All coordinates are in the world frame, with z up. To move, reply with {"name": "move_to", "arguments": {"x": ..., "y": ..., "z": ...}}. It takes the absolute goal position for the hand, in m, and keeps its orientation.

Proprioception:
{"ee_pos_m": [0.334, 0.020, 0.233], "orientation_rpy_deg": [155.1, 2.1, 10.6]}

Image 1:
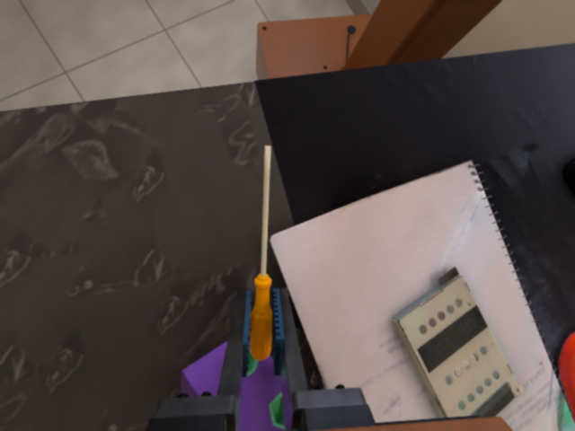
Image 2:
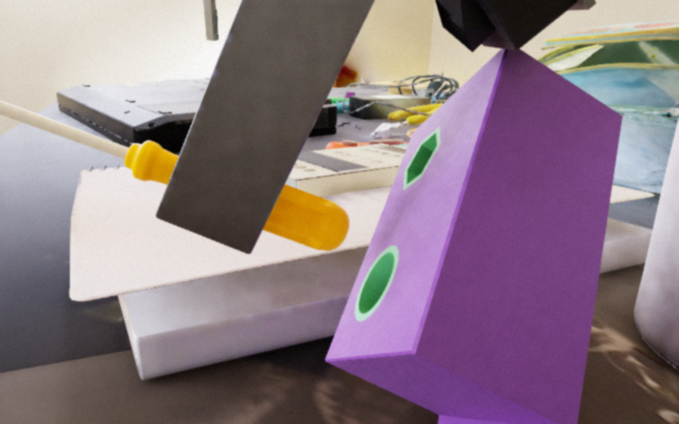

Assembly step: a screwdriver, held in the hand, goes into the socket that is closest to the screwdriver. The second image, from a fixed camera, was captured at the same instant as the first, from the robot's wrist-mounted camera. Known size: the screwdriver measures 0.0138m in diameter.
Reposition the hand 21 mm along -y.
{"name": "move_to", "arguments": {"x": 0.334, "y": -0.001, "z": 0.233}}
